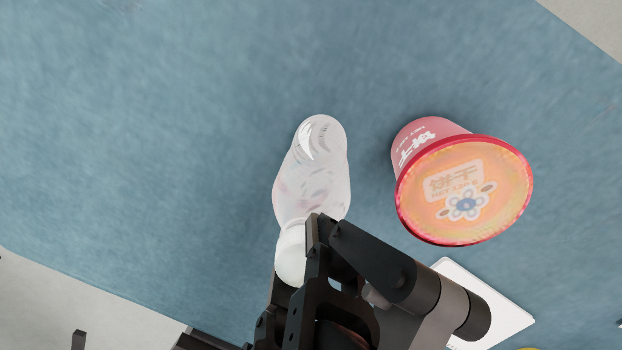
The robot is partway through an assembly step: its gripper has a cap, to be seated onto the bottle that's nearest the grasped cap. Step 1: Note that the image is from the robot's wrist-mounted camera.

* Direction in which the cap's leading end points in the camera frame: [-0.03, -0.37, 0.93]
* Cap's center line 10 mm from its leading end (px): (303, 257)
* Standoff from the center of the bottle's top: 8.3 mm
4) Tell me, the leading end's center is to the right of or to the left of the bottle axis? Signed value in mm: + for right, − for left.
0.3
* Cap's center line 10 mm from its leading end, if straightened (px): (301, 259)
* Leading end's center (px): (303, 247)
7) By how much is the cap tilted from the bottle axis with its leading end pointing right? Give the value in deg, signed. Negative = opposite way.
-5.7
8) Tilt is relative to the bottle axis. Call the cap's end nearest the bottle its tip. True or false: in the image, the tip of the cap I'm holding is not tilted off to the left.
False
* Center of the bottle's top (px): (303, 239)
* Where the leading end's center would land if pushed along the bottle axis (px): (304, 238)
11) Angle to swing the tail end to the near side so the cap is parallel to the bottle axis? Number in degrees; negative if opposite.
-6.4
